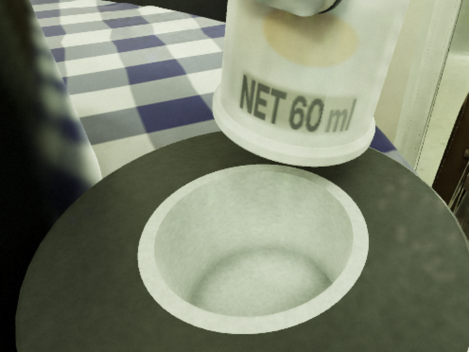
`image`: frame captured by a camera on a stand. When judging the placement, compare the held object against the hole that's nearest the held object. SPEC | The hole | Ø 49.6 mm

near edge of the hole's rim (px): (253, 316)
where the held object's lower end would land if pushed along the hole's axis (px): (294, 164)
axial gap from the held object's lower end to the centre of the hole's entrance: 16.2 mm
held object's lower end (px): (294, 117)
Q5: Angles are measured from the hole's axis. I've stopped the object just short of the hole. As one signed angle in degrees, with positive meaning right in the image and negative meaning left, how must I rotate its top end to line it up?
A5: -10°
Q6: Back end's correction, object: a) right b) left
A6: b
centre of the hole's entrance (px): (255, 229)
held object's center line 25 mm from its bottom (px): (313, 23)
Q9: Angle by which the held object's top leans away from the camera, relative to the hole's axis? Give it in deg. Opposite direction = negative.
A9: -3
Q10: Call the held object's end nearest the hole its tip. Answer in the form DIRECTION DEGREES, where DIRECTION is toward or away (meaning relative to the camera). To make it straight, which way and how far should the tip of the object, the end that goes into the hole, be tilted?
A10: toward 3
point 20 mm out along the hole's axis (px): (248, 164)
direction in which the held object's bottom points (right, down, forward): [-0.17, 0.70, 0.70]
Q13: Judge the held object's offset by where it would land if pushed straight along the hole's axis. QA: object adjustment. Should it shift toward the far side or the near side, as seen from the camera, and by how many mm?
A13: Near side, 27.6 mm
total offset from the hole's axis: 30.0 mm
